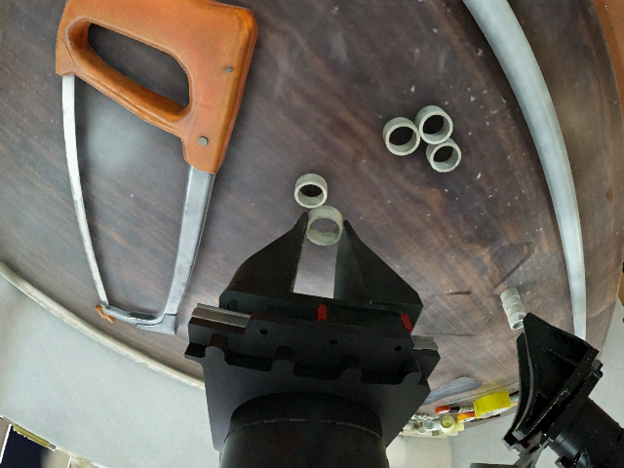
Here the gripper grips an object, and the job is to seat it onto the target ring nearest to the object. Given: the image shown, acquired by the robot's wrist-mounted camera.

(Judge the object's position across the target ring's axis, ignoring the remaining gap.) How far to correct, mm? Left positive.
9.3 mm

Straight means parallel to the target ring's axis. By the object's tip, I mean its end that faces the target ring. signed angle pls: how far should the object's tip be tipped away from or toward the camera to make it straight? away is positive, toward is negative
-6.9°
